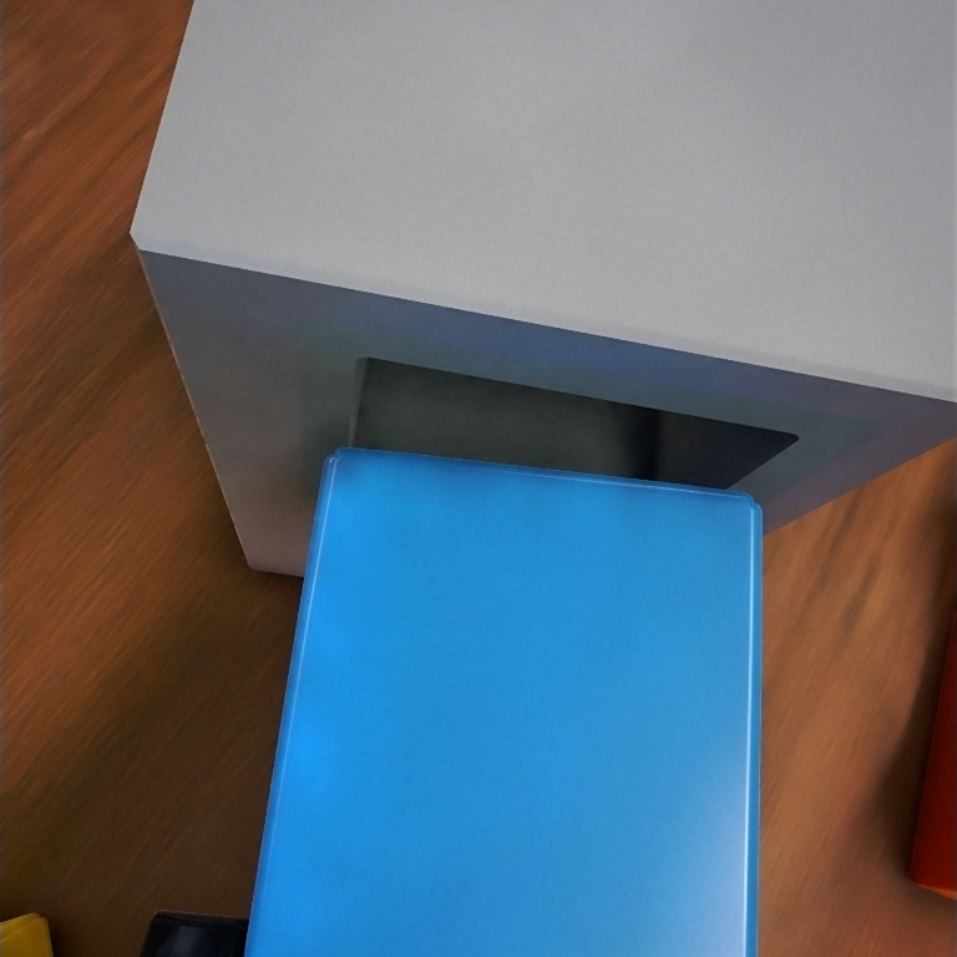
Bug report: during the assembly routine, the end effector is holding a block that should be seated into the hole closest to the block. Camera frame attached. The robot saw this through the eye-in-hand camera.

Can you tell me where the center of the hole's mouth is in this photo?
(535, 468)
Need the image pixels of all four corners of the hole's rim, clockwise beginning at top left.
(356, 355), (805, 435), (649, 541), (344, 492)
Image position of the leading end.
(525, 517)
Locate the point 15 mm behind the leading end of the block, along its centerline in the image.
(506, 714)
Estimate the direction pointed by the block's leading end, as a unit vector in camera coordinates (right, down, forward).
[0.10, -0.96, 0.28]
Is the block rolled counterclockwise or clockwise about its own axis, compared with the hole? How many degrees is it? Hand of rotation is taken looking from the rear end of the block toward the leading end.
6° counterclockwise
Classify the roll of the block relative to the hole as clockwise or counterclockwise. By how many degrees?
6° counterclockwise
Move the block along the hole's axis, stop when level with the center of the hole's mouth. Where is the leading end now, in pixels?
(529, 470)
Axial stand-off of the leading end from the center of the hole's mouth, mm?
4 mm
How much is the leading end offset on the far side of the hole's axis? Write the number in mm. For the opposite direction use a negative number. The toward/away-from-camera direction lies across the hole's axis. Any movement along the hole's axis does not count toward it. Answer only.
0
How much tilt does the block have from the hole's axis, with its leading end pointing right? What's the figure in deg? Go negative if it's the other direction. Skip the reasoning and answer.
-1
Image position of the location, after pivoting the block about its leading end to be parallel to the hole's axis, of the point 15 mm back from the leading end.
(504, 713)
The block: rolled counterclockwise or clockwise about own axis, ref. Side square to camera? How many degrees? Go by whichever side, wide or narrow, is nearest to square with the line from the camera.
4° clockwise
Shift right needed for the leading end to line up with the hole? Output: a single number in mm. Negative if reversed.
0
